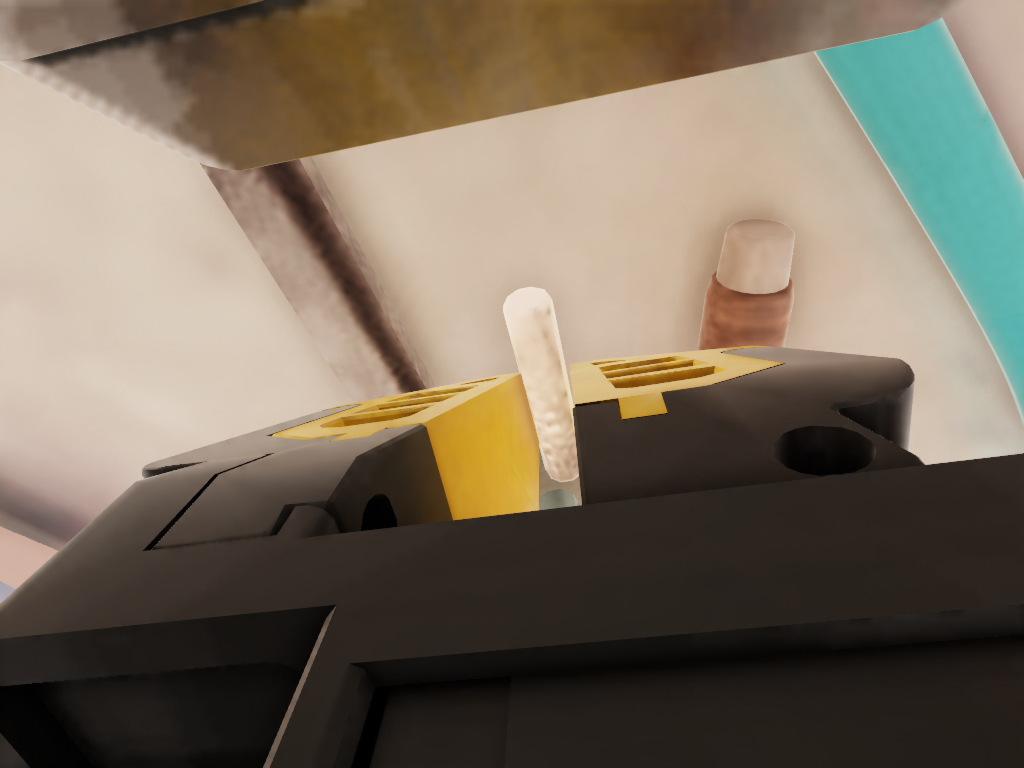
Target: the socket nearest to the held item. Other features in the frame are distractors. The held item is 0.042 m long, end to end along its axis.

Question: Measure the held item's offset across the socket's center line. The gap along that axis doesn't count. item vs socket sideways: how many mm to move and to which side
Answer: 4 mm, left

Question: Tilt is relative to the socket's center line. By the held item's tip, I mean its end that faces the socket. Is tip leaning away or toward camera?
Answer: away

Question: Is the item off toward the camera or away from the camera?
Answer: toward the camera
